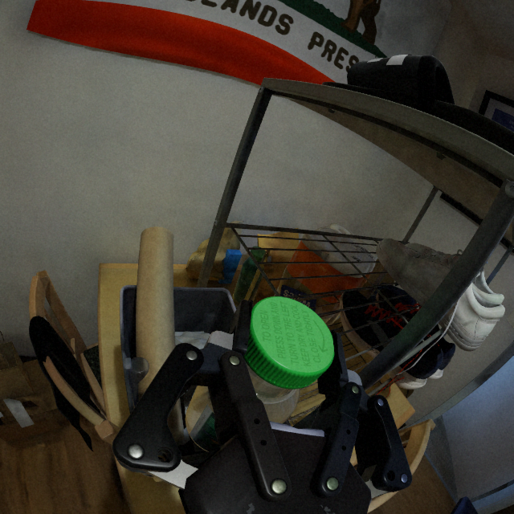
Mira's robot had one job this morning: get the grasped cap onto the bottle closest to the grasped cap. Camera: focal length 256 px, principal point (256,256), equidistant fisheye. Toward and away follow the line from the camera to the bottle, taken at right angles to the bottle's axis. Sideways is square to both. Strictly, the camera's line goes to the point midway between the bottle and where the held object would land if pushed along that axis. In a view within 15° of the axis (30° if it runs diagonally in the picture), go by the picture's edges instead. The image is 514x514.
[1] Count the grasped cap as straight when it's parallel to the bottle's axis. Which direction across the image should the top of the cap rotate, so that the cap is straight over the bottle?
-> Left
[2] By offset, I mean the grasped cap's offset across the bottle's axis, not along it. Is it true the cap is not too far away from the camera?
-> Yes
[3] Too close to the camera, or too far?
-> Too close.
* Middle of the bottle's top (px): (274,355)
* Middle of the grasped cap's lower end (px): (282,346)
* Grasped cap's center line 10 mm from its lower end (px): (290,338)
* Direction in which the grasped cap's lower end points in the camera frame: [-0.40, 0.75, 0.52]
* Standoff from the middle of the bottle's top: 13.3 mm
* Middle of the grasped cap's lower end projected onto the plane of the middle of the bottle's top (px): (274,358)
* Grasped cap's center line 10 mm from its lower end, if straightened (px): (289,337)
